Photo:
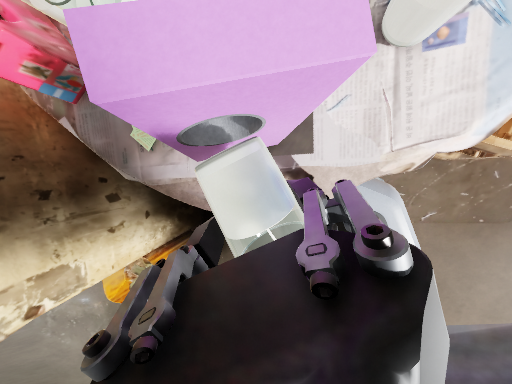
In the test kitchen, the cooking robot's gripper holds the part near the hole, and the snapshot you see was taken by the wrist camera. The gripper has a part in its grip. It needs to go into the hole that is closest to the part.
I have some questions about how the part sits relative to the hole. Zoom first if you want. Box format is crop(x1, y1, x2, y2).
crop(90, 10, 330, 250)
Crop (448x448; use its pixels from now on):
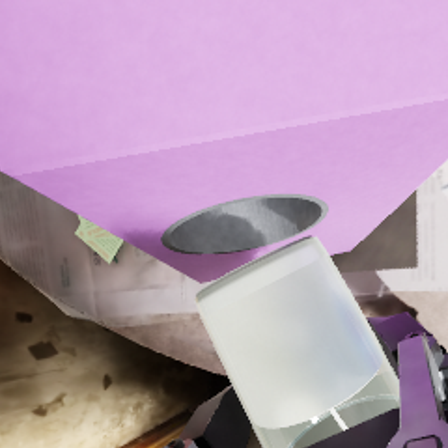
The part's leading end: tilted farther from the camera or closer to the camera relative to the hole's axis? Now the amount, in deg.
Closer, 7°
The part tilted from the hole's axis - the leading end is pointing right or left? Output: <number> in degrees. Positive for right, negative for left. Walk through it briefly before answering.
Leading end at (254, 265)
50 mm back along its center line: (311, 374)
If it were straight, that would be at (285, 388)
The difference has a component of 29.5 px right
At about 2.43 px/mm, that's 29.5 / 2.43 = 12.1 mm
Its rear end leans asin(12.1 / 50) = 14° that way, so its leading end points left
Final answer: -14
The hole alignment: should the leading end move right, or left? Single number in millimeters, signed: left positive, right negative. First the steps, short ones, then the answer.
Leading end at (254, 265), hole at (248, 230)
Gap along the axis ≈ 14.6 mm
Pushed straight in, it lands at (245, 228)
Its miss has a component of 2.7 px left
Scale that way ≈ 2.56 px/mm
Offset = 2.7 / 2.56 = 1.1 mm
Final answer: -1.1
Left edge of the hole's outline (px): (172, 245)
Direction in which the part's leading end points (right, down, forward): [-0.45, -0.87, -0.21]
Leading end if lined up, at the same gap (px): (257, 266)
